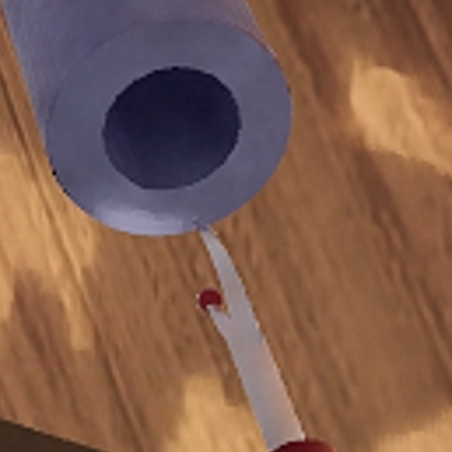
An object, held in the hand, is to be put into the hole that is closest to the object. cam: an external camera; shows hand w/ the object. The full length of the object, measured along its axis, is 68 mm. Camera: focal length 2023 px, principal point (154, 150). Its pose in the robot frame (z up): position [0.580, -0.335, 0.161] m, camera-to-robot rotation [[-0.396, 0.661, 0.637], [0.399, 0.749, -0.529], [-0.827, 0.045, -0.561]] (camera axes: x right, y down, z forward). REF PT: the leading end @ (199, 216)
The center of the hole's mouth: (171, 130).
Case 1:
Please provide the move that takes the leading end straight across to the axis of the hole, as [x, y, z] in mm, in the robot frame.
[0.3, 0.4, -0.9]
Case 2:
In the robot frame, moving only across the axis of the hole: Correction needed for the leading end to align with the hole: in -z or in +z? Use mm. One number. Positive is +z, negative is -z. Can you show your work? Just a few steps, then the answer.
Move right ≈ 0.6 mm, along [-0.63, 0.09, -0.78]
Move away from the camera ≈ 0.9 mm, along [0.73, 0.43, -0.54]
z: 0.6 × -0.78 + 0.9 × -0.54 = -1.0 mm
Answer: -1.0
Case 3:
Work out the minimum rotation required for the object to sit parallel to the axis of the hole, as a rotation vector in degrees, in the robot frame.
[2, -1, 4]
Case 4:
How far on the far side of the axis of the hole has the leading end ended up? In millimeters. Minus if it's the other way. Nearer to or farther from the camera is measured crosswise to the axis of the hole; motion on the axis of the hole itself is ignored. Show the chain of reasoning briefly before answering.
Leading end at (199, 216), hole at (171, 130)
Gap along the axis ≈ 14.4 mm
Pushed straight in, it lands at (161, 125)
Its miss has a component of 8.9 px toward the camera
Scale that way ≈ 10.23 px/mm
Offset = 8.9 / 10.23 = 0.9 mm
Answer: -0.9
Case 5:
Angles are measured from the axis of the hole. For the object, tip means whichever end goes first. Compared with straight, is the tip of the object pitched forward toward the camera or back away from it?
The tip is pitched forward toward the camera.
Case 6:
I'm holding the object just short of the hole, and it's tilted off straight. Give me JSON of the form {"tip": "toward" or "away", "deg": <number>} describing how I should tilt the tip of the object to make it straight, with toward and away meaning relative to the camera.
{"tip": "away", "deg": 4}
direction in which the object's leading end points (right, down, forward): [-0.21, -0.56, 0.80]
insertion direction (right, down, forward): [-0.20, -0.50, 0.85]
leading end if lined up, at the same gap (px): (209, 221)
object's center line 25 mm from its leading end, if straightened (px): (280, 413)
